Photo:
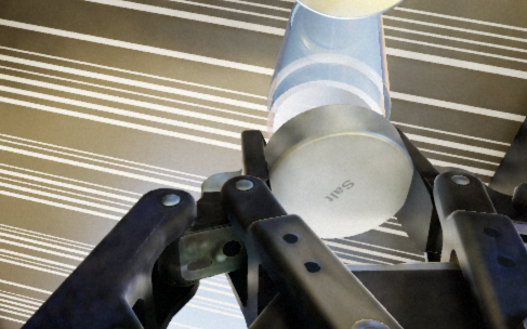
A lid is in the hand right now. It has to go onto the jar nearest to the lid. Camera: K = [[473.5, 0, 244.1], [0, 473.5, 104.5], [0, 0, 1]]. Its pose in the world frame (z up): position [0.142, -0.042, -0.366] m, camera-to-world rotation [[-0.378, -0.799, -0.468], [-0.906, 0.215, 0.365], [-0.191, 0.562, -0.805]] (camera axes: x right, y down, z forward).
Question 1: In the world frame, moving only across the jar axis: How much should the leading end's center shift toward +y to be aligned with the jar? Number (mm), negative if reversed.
1.5
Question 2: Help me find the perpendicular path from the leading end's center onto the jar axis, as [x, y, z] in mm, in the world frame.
[3.7, 1.5, 0.0]
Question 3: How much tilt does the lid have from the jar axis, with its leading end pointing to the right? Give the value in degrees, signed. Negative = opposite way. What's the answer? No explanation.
-13
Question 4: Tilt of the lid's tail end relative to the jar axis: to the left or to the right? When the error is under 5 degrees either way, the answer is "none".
Right
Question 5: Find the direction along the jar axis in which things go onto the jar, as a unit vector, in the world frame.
[0.00, 0.00, -1.00]
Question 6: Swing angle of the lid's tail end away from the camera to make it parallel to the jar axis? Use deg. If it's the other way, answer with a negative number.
-1
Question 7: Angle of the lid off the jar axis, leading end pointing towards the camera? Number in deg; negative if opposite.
1
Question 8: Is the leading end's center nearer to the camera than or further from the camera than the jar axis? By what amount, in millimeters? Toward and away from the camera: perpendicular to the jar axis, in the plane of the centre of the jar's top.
Further, 2.9 mm
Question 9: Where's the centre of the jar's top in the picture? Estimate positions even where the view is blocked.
x=326, y=111
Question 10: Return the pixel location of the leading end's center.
x=331, y=160
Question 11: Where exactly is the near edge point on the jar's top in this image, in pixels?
x=330, y=58
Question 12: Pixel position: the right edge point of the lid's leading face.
x=401, y=156
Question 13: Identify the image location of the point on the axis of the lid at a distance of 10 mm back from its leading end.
x=337, y=183
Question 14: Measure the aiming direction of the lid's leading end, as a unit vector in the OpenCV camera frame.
[-0.04, -0.57, 0.82]
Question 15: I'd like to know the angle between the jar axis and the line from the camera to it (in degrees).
35 degrees
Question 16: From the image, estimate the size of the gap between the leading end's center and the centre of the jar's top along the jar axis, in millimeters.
22.7 mm
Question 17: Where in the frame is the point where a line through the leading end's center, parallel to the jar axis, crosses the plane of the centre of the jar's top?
x=334, y=118
